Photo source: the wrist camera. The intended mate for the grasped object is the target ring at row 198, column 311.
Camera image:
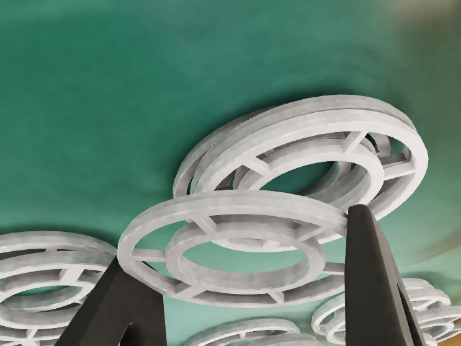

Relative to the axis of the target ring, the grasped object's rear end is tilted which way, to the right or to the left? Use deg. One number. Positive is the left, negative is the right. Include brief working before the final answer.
Leading end at (244, 247)
10 mm back along its center line: (244, 292)
If it were straight, that would be at (255, 291)
The difference has a component of 11.1 px to the left
At about 4.92 px/mm, that's 11.1 / 4.92 = 2.3 mm
Its rear end leans asin(2.3 / 10) = 13° that way, so its leading end points to the right
Final answer: 13
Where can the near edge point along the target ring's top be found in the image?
(300, 132)
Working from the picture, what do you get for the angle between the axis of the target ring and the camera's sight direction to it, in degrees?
63 deg
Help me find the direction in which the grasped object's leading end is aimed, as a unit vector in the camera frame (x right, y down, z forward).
[0.03, -0.84, 0.54]
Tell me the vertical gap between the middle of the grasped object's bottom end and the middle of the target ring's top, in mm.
7.7 mm
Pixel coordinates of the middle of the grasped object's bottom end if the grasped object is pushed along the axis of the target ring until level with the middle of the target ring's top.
(236, 215)
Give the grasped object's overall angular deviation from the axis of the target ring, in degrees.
13 deg
